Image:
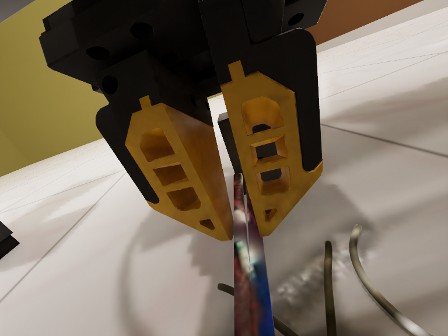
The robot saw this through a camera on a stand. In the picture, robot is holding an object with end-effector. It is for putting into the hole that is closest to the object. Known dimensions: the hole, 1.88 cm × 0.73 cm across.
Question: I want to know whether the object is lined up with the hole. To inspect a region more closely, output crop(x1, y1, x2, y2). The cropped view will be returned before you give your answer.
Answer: crop(200, 120, 300, 220)
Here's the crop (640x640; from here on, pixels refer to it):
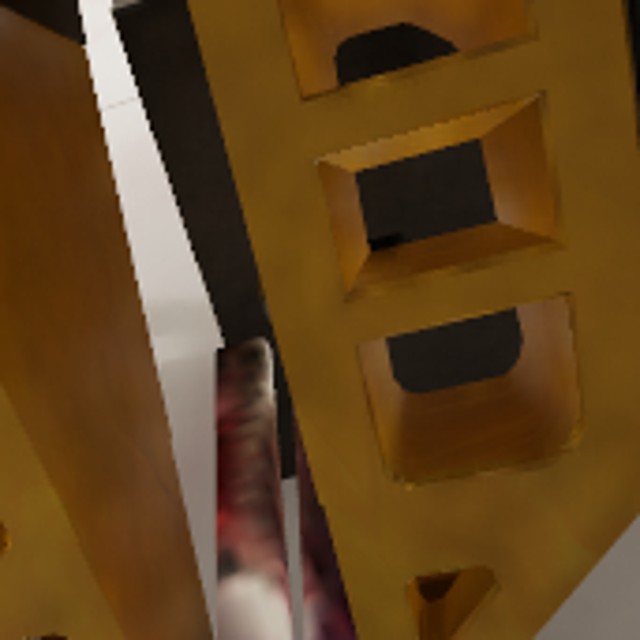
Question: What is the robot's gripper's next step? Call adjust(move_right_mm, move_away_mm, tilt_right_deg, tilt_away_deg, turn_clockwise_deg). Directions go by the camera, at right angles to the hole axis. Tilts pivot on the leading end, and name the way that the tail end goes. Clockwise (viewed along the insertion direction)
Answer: adjust(8.2, -0.4, 4, -5, 1)
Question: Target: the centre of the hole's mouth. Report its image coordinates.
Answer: (338, 279)
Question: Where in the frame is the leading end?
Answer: (280, 343)
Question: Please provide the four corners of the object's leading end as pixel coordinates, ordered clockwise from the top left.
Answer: (212, 348), (341, 315), (348, 338), (220, 370)
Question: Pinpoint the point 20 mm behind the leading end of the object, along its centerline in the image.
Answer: (288, 459)
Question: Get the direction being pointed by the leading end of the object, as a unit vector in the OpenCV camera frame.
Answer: [0.06, -0.52, 0.85]
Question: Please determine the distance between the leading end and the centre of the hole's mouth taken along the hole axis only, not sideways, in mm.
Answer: 11.2 mm
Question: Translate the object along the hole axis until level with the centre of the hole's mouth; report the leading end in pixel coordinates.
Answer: (271, 300)
